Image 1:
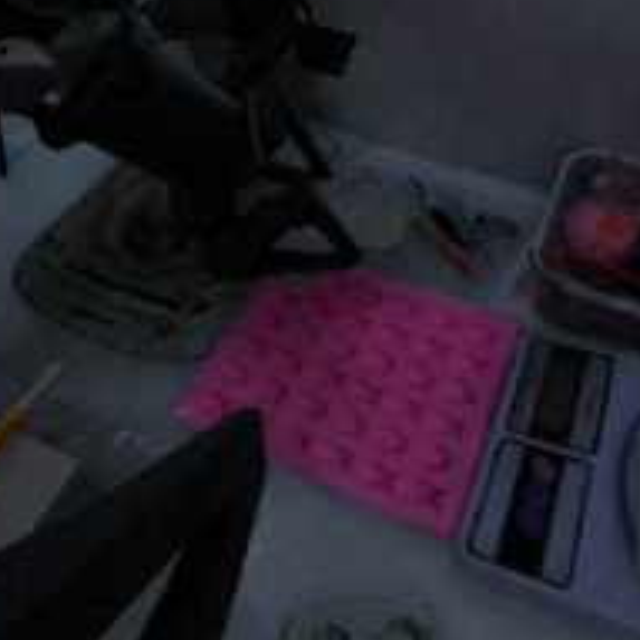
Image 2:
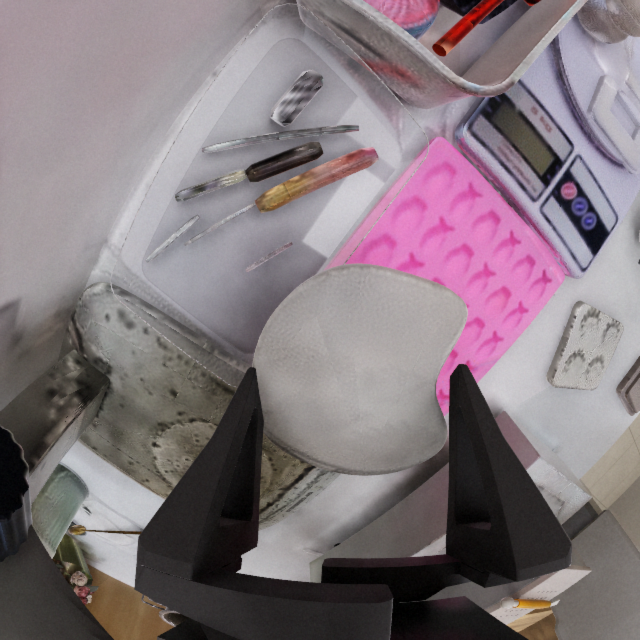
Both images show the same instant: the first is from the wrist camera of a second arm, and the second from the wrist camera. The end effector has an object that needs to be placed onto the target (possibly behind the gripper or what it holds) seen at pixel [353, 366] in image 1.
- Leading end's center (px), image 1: [333, 229]
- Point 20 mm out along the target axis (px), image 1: [349, 352]
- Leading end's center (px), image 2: [364, 381]
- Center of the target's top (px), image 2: [426, 320]
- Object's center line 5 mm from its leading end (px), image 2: [364, 388]
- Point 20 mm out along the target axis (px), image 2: [437, 332]
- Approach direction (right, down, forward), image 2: [-0.05, -0.37, 0.93]
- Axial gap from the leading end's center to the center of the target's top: 79.3 mm
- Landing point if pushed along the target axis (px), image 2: [342, 312]
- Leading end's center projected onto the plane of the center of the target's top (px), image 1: [347, 295]
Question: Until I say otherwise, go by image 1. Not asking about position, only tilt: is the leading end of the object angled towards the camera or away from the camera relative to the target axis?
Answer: Towards
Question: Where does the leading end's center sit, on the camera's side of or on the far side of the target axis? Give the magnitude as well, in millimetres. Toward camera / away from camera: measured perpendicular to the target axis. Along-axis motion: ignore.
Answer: 55.1 mm to the far side
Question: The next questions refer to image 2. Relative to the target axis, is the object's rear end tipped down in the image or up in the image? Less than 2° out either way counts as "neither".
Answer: neither
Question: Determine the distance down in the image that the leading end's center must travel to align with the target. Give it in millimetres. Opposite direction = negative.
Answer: 6.6
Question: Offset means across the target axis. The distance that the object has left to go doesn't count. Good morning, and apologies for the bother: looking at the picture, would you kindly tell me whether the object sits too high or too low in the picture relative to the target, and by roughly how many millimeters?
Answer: Too high, by 6.6 mm
